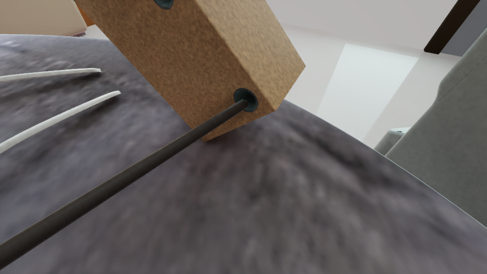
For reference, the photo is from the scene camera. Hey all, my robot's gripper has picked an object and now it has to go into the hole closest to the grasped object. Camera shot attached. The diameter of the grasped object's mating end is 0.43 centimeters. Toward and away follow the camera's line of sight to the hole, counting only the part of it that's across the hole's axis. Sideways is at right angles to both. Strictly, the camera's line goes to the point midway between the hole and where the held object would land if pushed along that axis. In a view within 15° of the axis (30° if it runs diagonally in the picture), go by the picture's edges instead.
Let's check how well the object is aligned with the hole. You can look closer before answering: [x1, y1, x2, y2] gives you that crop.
[170, 50, 270, 150]
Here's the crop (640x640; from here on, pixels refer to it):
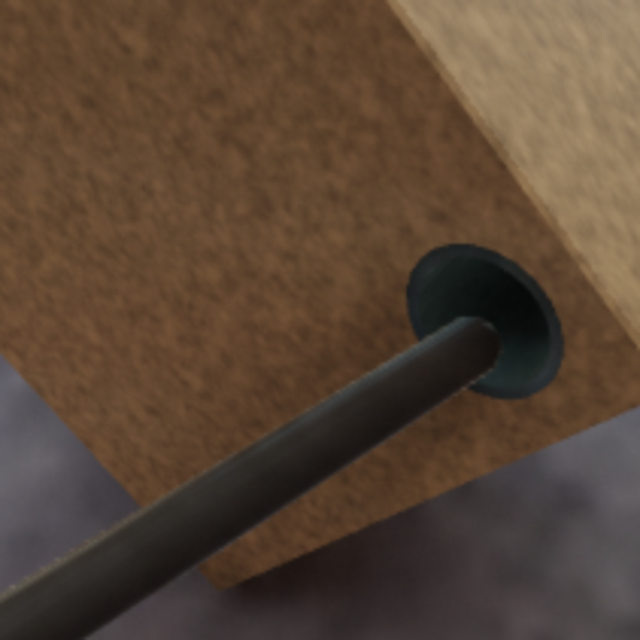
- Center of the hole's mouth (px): x=483, y=324
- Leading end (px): x=484, y=338
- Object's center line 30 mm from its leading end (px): x=95, y=584
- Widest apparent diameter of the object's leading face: 62 px
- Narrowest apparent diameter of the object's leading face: 37 px
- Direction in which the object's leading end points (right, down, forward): [0.69, -0.52, 0.51]

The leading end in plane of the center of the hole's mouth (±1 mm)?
Yes
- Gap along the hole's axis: 0.7 mm
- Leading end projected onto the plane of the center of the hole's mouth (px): x=490, y=332
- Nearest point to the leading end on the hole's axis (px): x=477, y=331

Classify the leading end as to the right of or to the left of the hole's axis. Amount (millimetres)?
Right, 0.7 mm

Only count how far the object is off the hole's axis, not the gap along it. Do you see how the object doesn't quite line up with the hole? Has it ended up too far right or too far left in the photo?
It's ended up too far right.

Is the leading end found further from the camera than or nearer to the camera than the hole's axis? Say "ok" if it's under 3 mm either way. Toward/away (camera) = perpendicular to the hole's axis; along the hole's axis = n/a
ok
